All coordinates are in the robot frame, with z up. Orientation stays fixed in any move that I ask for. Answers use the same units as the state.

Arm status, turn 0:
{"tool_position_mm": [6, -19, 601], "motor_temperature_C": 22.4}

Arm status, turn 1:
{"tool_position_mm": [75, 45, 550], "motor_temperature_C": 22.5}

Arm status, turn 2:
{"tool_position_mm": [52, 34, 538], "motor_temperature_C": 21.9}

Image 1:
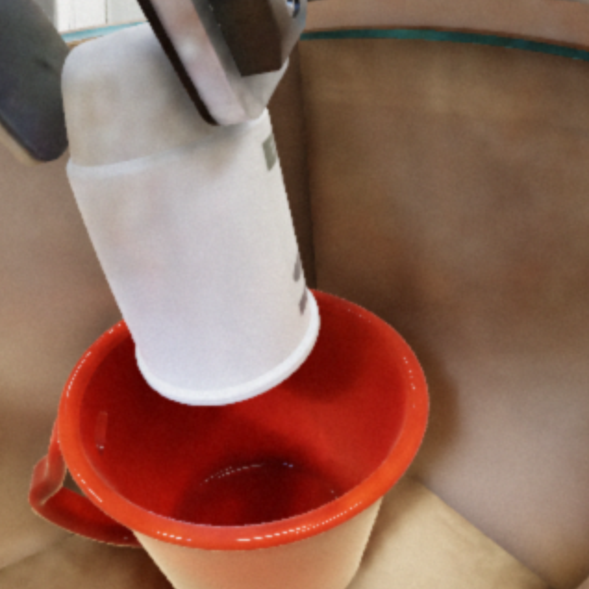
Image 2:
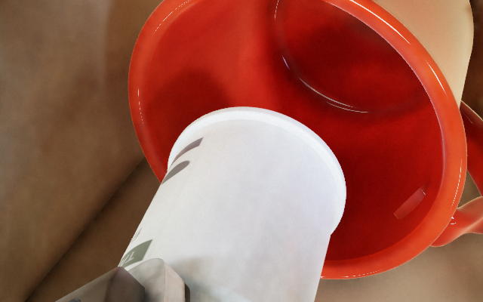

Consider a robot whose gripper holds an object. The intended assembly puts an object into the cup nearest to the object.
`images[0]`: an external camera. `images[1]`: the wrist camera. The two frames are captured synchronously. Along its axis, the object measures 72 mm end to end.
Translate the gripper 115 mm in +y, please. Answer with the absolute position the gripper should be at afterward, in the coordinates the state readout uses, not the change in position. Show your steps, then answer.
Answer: Now at [52, 34, 538]
Move by [0, 115, 0]
x: 52 + 0 = 52
y: 34 + 115 = 149
z: 538 + 0 = 538
So: [52, 149, 538]
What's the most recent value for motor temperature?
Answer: 21.9 C
